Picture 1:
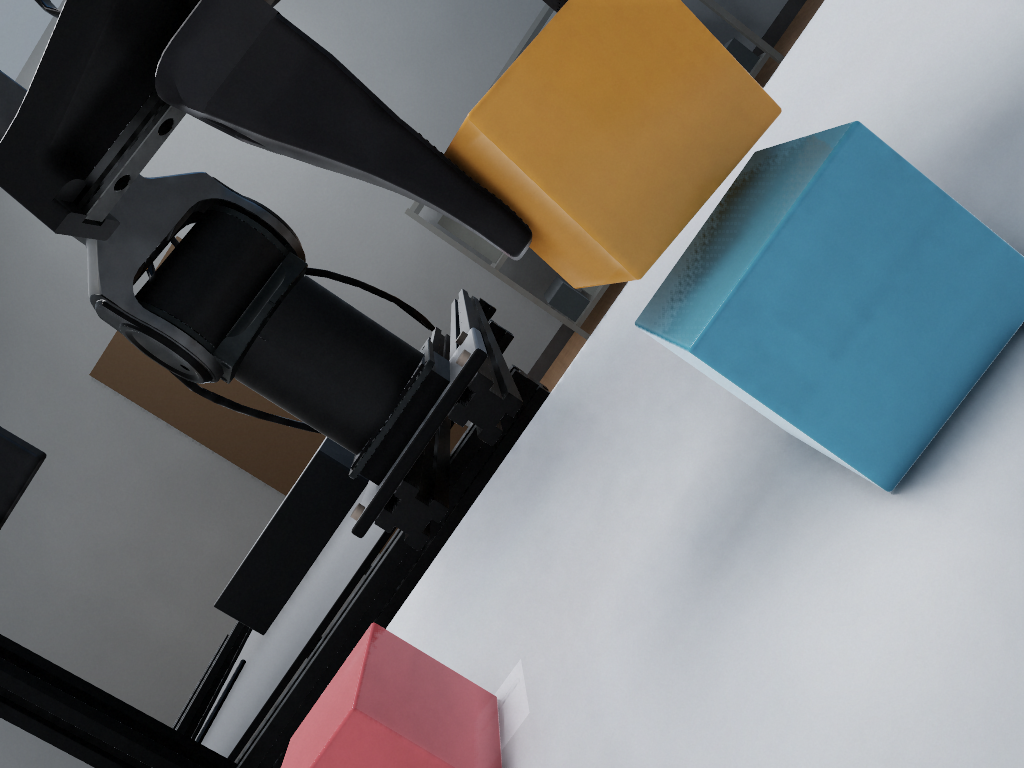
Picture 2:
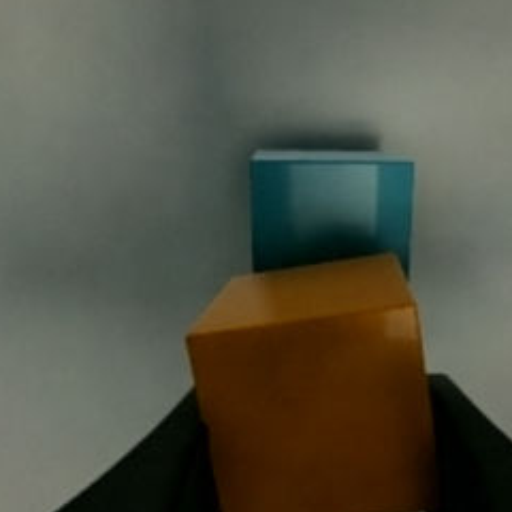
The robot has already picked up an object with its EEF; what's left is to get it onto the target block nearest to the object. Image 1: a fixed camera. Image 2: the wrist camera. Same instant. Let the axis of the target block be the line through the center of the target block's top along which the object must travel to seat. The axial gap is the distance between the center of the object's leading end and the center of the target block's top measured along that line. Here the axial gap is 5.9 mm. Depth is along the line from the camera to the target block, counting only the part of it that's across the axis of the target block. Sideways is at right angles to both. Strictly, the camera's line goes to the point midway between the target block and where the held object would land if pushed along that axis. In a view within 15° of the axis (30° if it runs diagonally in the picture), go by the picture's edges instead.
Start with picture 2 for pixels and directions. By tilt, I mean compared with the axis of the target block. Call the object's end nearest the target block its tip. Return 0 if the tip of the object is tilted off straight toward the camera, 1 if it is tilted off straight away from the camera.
1

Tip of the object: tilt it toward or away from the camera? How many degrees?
Toward, 4°

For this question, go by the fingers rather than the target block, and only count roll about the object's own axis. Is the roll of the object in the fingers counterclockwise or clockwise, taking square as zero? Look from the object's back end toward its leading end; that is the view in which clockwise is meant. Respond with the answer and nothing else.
Counterclockwise

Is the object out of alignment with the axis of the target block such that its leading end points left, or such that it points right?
Right

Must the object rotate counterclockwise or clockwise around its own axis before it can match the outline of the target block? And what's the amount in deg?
Clockwise, 9 deg

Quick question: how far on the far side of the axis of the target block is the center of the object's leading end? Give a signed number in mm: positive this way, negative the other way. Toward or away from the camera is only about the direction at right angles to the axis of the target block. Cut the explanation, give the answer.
22.3

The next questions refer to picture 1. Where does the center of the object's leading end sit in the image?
(668, 210)

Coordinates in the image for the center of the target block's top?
(725, 236)

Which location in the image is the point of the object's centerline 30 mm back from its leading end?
(558, 100)

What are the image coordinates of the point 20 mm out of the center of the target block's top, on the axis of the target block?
(631, 166)

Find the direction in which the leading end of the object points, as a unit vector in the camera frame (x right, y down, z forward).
[0.74, 0.65, 0.20]

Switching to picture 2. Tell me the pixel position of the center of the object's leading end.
(325, 341)

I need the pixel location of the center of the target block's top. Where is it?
(333, 241)

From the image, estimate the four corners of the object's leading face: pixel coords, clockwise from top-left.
(231, 275), (395, 251), (415, 404), (260, 426)

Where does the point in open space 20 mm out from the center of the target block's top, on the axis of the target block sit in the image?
(343, 262)

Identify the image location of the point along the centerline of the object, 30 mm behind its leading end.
(320, 400)

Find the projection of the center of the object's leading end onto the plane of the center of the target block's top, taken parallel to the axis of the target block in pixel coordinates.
(323, 332)

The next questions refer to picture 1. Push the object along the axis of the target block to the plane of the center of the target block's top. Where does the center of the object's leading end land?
(692, 227)

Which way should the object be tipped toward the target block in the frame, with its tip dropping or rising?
rising

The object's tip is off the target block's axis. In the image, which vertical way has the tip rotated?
Down
